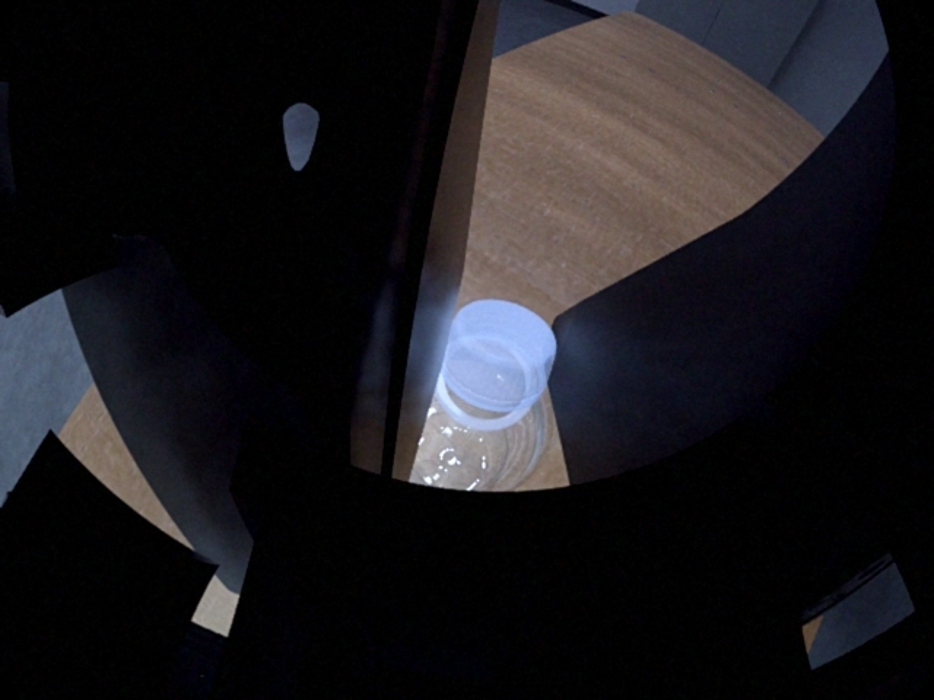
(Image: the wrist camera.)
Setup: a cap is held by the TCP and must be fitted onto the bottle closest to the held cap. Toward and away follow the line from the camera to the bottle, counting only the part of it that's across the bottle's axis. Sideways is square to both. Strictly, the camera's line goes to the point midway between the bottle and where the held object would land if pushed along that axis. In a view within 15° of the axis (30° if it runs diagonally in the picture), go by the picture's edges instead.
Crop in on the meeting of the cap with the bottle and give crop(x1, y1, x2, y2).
crop(350, 300, 550, 500)
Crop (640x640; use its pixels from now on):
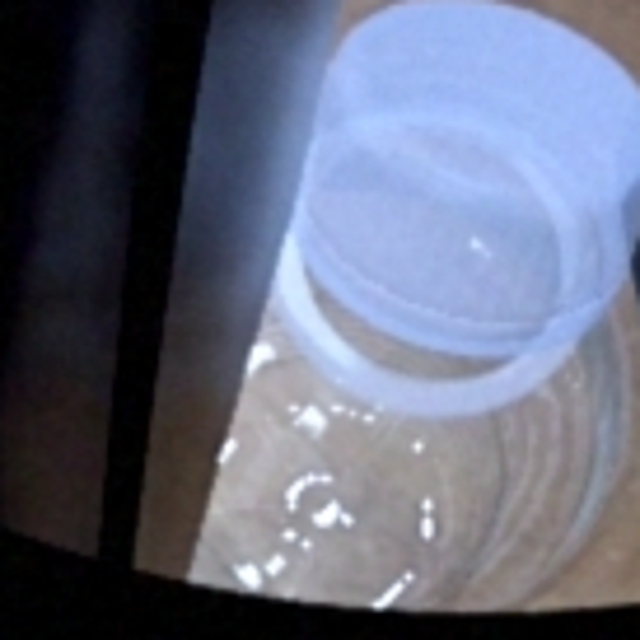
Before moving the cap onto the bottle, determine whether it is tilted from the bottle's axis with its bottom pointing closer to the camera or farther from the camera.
Closer
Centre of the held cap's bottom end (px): (457, 223)
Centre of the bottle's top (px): (436, 248)
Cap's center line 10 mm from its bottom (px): (490, 129)
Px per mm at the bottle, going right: 11.5
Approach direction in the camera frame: [-0.10, 0.40, 0.91]
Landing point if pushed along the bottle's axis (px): (441, 255)
